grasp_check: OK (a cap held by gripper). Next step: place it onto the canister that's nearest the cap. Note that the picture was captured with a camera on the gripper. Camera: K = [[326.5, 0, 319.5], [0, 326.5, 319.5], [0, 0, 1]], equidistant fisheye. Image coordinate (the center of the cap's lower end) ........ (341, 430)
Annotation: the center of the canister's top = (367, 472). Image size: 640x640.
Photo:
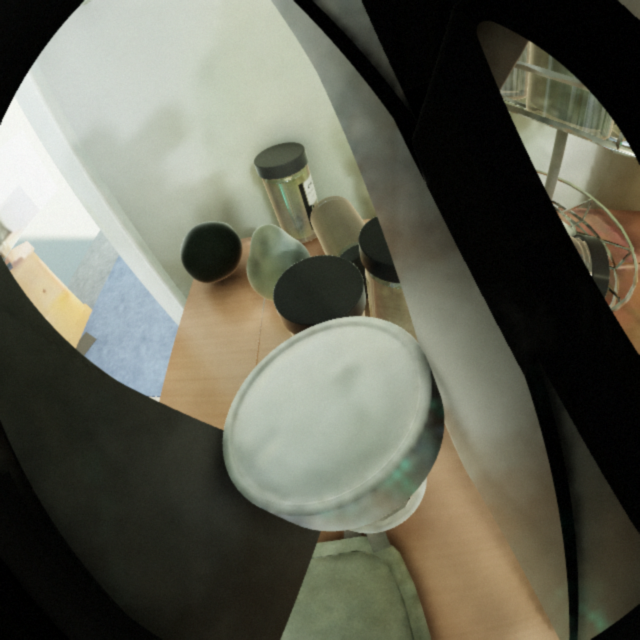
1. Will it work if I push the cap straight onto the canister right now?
Not yet. Swing the cap's rear end 16 deg right and 13 deg down in the image, pivoting on its leading end. Move the cap 2.8 mm right and 2.3 mm down in the image. Then push it straight on.
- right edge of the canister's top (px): (423, 467)
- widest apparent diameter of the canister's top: 111 px
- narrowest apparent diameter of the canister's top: 104 px
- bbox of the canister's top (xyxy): [313, 421, 423, 526]
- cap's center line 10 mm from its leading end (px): (318, 405)
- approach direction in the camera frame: [0.19, 0.58, 0.79]
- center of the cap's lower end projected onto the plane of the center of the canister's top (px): (358, 466)
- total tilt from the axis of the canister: 21 deg
